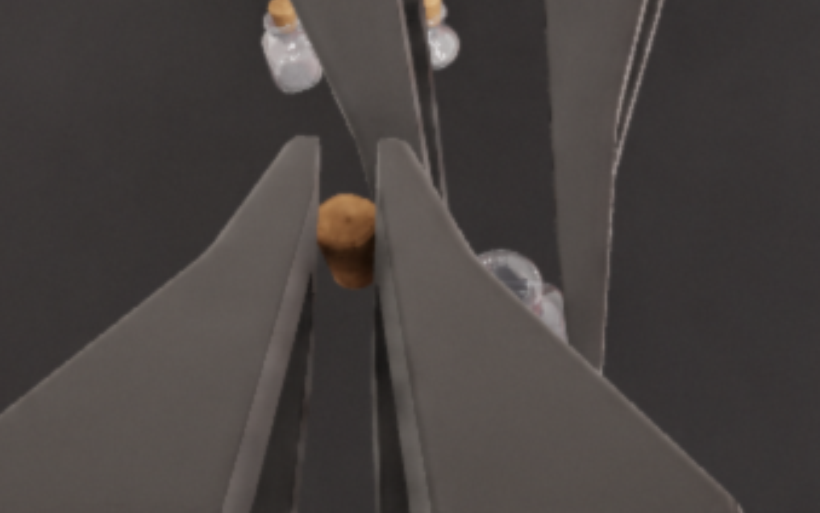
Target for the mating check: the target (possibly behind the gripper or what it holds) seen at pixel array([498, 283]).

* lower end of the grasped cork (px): (358,273)
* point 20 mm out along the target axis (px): (480,178)
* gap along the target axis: 11.6 mm
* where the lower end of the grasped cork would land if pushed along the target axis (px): (374,330)
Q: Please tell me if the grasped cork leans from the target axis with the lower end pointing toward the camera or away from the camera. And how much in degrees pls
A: toward, 1°
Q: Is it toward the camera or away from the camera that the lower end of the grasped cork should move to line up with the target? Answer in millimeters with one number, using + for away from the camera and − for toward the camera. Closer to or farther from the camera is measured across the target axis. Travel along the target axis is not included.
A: +2.6
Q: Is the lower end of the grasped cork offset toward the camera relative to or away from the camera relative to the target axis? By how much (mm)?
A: toward, 2.6 mm
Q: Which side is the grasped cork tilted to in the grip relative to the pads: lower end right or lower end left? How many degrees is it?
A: right, 10°
